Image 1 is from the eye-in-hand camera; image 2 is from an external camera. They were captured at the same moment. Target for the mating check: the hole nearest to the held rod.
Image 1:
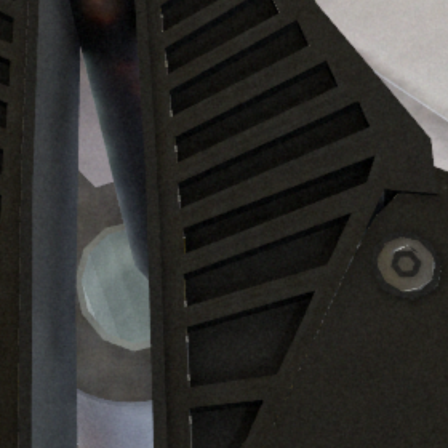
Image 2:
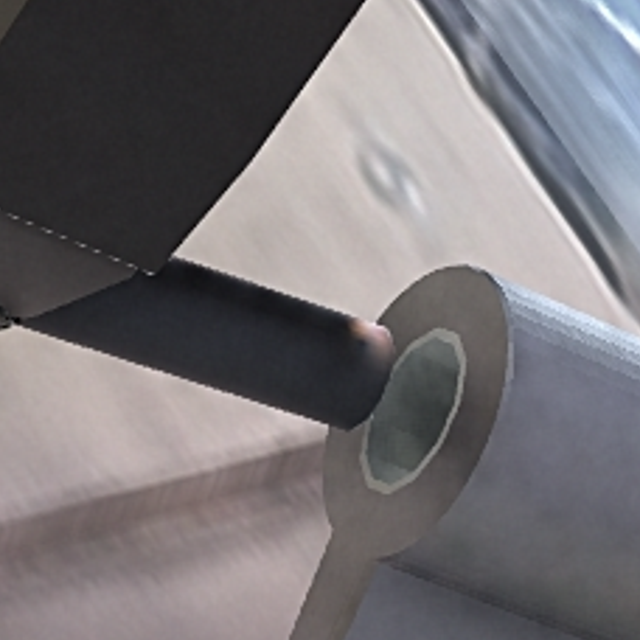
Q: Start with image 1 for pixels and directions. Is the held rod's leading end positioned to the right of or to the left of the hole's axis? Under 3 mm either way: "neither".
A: right
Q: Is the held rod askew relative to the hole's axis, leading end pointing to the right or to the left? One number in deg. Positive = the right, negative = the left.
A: -2
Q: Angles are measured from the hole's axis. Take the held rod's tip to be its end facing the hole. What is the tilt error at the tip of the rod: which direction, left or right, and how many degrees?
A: Left, 2°
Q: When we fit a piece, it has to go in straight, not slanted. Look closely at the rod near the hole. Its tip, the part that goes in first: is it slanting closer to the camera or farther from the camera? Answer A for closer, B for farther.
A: A
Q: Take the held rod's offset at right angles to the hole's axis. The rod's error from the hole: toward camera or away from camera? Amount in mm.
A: Away from camera, 2 mm.
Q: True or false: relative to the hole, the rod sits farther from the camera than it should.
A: True
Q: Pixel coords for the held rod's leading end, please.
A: (167, 254)
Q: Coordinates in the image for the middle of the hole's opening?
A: (133, 284)
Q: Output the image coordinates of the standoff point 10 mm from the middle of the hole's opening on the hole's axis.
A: (122, 251)
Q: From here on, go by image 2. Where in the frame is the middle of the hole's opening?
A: (412, 410)
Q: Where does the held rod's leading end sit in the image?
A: (373, 381)
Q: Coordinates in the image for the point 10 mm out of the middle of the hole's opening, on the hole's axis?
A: (333, 378)
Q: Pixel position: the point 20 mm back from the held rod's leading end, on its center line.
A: (204, 326)
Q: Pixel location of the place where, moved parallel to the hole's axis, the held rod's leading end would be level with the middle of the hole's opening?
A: (390, 388)
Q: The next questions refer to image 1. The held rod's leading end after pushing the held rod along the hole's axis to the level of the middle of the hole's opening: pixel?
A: (169, 261)
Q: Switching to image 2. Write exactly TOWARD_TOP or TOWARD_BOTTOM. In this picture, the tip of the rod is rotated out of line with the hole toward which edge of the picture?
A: TOWARD_TOP
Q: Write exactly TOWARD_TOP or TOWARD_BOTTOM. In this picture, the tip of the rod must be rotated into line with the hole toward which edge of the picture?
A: TOWARD_BOTTOM
